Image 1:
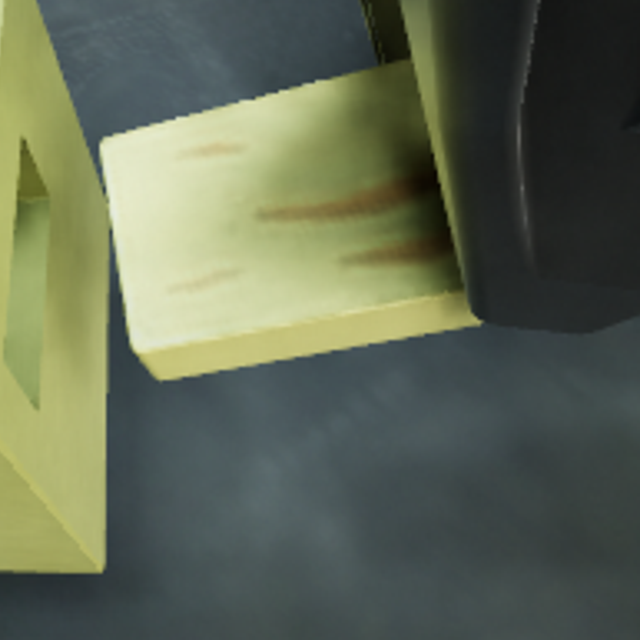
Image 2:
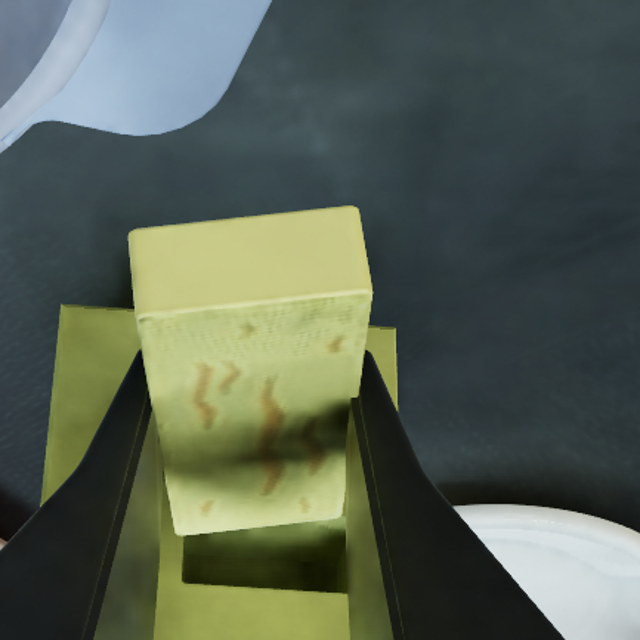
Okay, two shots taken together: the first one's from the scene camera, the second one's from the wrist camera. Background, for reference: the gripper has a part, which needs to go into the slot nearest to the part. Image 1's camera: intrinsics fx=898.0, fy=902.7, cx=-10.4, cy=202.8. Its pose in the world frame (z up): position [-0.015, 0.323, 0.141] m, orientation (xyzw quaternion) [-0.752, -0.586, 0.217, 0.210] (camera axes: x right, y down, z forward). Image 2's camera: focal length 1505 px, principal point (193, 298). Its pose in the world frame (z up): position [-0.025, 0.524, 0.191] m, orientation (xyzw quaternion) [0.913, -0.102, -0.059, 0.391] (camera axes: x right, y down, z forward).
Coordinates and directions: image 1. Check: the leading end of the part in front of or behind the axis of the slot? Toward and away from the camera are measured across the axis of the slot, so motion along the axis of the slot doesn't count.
Behind
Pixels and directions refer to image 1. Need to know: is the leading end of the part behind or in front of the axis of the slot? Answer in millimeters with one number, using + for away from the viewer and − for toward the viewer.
6.2
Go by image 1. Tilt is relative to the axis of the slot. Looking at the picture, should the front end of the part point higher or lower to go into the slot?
higher
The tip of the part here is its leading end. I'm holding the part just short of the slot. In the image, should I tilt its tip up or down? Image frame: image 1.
Up
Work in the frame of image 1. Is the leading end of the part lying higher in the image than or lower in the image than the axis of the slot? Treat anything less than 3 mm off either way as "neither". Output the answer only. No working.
neither
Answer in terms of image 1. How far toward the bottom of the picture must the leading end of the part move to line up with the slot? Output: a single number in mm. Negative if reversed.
0.2
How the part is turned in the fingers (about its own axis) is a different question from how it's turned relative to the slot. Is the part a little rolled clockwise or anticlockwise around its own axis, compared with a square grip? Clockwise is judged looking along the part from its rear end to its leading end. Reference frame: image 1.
Anticlockwise
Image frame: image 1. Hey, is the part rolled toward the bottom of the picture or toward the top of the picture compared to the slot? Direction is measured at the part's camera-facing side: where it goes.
Down
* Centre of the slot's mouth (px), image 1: (29, 268)
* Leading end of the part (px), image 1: (124, 259)
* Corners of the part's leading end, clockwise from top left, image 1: (97, 138), (120, 181), (152, 383), (129, 354)
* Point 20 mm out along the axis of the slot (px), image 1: (223, 252)
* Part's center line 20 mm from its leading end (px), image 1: (313, 217)
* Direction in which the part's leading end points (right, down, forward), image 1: [-0.93, 0.23, 0.29]
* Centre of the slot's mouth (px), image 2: (270, 549)
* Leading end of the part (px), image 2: (254, 494)
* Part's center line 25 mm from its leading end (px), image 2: (253, 433)
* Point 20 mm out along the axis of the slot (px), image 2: (285, 499)
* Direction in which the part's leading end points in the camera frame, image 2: [0.04, 0.45, 0.89]
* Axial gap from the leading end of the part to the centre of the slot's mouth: 9.1 mm
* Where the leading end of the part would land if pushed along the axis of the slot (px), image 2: (248, 517)
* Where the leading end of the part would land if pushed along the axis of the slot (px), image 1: (43, 265)
